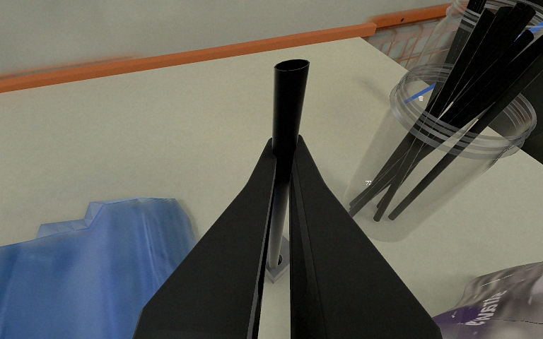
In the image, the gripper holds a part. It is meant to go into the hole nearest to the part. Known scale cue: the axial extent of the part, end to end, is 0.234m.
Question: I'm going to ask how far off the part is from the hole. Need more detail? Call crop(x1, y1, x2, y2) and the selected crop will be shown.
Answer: crop(220, 210, 320, 310)
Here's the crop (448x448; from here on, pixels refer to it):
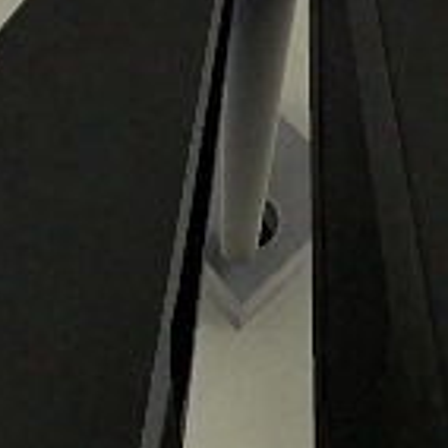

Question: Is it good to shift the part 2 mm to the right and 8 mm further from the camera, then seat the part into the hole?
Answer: Not yet. Tilt the part's tail end 5.9° further from the camera, pivoting on its lower end. Then make that move, and slide it straight in.

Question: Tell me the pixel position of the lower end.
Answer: (238, 245)

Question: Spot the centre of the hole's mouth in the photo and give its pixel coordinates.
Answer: (251, 220)

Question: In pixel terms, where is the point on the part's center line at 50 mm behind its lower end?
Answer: (243, 190)

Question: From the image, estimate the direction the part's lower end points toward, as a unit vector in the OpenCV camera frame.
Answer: [-0.01, 0.53, 0.85]

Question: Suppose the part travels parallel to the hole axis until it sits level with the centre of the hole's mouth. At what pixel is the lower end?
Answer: (237, 253)

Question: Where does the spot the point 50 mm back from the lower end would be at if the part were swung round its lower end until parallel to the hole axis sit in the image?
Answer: (251, 165)

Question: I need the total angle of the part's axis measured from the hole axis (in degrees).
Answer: 6.0°
